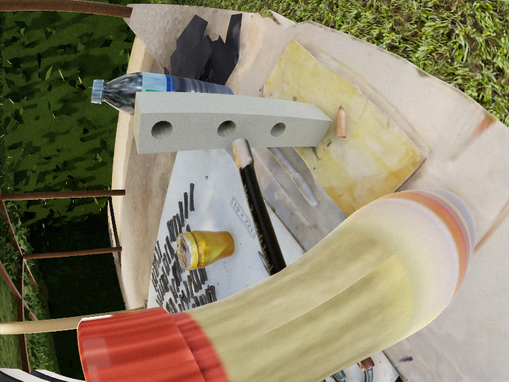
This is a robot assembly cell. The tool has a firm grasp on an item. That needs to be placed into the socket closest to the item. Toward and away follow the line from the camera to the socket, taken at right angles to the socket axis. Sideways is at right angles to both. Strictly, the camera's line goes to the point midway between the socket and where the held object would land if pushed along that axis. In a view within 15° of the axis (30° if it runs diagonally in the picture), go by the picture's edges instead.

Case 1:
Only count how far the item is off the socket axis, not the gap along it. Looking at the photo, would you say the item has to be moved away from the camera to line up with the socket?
No
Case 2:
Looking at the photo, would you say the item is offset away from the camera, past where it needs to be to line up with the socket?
Yes
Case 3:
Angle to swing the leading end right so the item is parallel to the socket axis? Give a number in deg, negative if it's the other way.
-12
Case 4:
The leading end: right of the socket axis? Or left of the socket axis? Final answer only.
Right
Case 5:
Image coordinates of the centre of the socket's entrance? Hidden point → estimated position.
[226, 128]
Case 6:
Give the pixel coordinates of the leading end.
[239, 143]
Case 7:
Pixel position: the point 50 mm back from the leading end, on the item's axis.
[259, 204]
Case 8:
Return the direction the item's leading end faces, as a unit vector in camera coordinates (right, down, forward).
[-0.25, -0.80, 0.55]
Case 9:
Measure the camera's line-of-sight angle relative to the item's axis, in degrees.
46°
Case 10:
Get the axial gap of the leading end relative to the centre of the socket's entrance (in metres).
0.0126 m
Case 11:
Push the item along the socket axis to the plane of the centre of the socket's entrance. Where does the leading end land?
[232, 133]
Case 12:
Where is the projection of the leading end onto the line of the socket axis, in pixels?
[233, 139]
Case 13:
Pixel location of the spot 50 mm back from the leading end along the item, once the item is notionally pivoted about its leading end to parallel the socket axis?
[276, 196]
